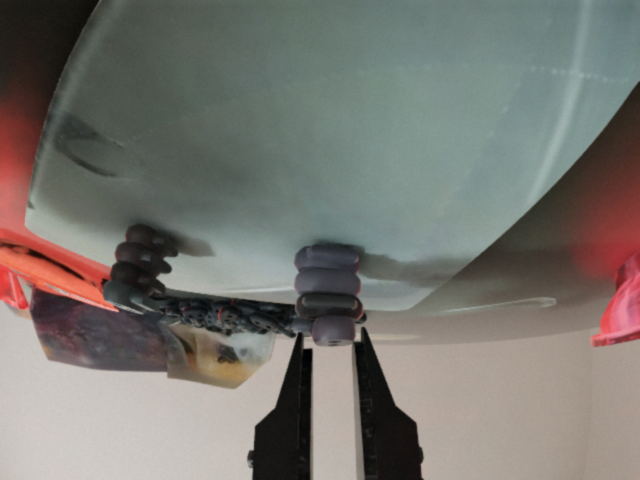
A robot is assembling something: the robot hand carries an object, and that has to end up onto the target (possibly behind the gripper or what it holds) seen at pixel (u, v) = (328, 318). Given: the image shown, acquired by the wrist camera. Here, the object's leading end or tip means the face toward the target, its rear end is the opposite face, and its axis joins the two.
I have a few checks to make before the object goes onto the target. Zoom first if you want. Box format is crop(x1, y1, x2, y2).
crop(270, 260, 420, 410)
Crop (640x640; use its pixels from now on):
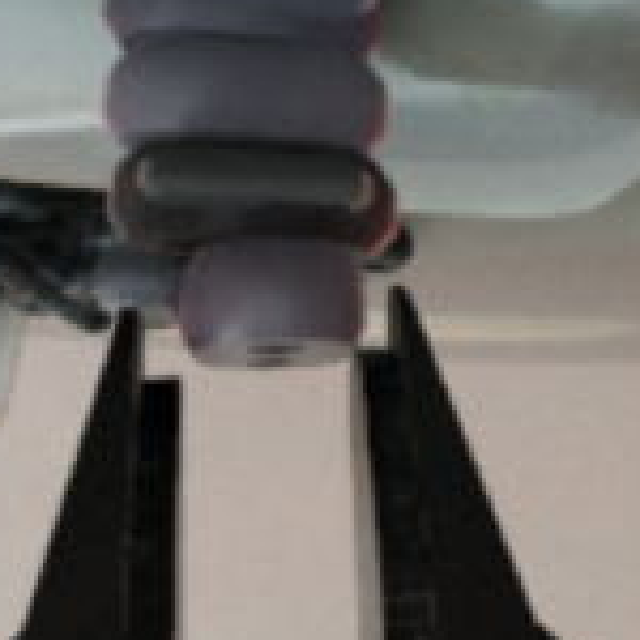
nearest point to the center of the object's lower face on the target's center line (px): (249, 262)
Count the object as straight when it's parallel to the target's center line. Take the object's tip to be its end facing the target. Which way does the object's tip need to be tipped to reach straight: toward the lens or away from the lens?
Toward the lens, by 2°.
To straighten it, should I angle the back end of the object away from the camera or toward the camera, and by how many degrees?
Away from the camera, 2 degrees
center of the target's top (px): (250, 250)
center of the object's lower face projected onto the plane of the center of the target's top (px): (271, 252)
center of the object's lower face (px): (270, 263)
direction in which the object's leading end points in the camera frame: [-0.01, -0.89, 0.46]
